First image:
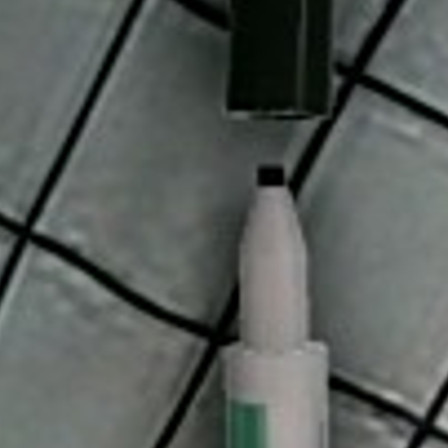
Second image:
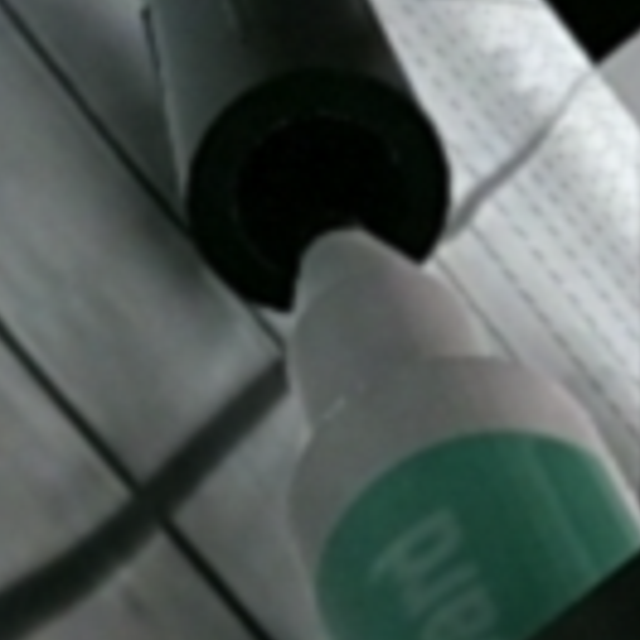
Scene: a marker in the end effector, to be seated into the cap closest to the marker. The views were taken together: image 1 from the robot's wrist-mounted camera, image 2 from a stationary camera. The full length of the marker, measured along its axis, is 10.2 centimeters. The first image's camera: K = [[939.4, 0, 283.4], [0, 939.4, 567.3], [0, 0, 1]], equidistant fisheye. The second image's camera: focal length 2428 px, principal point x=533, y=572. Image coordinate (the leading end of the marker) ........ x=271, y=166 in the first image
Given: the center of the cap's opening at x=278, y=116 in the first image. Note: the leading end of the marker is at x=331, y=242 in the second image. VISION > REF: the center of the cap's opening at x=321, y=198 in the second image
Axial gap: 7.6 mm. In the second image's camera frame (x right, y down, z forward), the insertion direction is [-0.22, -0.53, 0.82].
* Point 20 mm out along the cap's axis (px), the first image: x=273, y=249
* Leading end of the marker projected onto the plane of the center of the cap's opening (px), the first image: x=273, y=116
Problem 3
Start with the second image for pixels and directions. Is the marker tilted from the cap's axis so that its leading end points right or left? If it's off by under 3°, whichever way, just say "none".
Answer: none
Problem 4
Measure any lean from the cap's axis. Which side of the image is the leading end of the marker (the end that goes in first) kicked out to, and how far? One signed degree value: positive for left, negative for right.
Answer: 2°
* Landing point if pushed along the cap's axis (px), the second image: x=312, y=190
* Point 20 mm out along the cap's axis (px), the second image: x=377, y=349
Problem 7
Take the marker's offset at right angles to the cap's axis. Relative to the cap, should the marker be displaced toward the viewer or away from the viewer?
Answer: Away from the viewer
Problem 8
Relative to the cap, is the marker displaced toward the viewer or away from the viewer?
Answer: Toward the viewer
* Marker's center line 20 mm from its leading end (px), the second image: x=411, y=418
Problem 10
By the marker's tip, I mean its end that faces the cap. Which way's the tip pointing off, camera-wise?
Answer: Toward the camera.
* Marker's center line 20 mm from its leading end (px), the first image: x=274, y=299
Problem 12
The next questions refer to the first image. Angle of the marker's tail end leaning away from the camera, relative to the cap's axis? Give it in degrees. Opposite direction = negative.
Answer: -1
